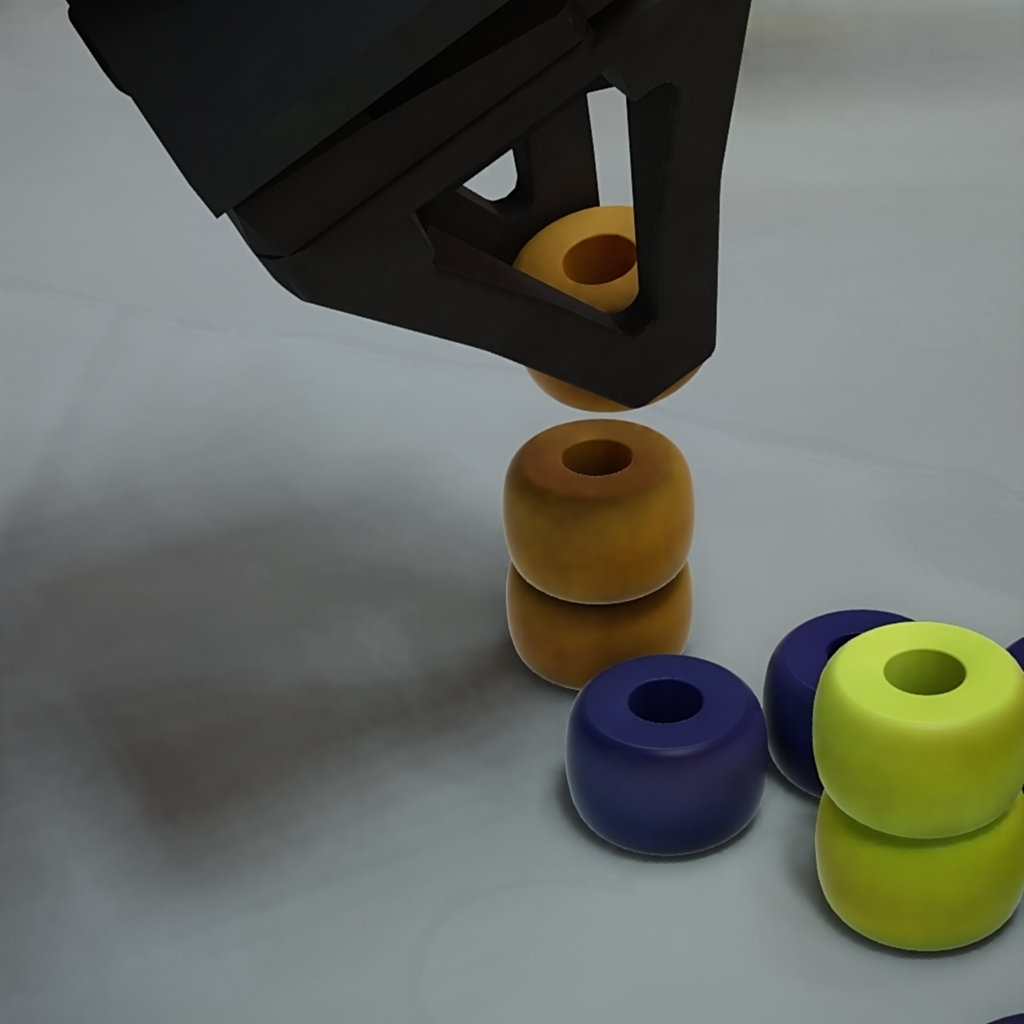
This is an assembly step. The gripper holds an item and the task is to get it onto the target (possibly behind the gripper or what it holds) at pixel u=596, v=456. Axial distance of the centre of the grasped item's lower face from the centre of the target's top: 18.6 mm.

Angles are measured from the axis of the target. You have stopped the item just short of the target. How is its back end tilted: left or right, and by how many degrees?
Left, 8.7°

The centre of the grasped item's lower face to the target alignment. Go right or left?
Left

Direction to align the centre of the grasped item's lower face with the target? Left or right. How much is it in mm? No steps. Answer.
4.1 mm left

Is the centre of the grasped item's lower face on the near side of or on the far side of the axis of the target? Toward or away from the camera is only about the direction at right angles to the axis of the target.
Near side

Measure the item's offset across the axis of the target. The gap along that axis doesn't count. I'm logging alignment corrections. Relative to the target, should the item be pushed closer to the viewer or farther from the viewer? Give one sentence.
It should be pushed farther from the viewer.

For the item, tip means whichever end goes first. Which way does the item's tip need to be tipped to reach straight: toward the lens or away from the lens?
Toward the lens, by 13.0°.

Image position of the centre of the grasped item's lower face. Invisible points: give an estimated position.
[622, 356]

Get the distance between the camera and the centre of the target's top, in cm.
41.8 cm

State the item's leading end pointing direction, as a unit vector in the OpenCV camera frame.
[0.20, 0.70, 0.69]

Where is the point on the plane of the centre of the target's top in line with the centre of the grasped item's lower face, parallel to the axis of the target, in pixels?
[625, 468]

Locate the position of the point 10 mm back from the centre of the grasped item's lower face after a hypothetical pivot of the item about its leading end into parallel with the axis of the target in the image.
[620, 294]
